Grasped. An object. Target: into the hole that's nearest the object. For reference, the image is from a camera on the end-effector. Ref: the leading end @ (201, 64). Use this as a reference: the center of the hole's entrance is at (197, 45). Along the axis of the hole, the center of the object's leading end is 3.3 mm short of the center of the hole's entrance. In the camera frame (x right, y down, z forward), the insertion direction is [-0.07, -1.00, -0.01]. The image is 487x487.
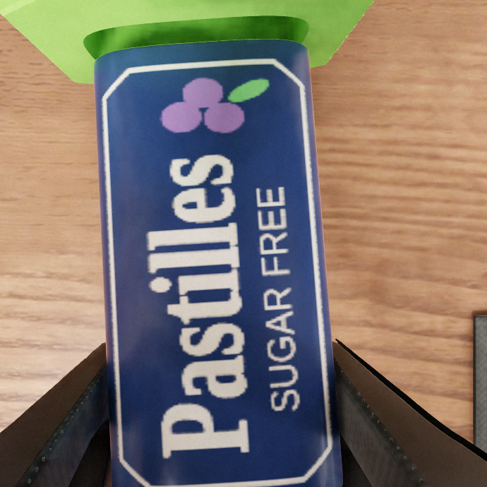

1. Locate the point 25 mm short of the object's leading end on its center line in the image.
(209, 190)
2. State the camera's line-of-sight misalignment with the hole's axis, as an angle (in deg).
69
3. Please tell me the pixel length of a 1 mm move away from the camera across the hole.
2.0
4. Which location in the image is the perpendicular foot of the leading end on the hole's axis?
(198, 62)
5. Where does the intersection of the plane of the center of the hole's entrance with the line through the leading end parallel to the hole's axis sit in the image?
(200, 48)
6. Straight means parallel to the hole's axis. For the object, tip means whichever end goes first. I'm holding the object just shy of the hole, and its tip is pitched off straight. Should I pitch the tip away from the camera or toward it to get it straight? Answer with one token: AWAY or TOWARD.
TOWARD
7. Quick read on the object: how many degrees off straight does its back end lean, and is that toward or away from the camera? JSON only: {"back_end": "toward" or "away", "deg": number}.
{"back_end": "toward", "deg": 4}
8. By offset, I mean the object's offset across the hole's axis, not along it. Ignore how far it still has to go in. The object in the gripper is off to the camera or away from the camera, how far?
Away from the camera, 2 mm.
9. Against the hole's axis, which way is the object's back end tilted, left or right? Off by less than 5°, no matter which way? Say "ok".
ok
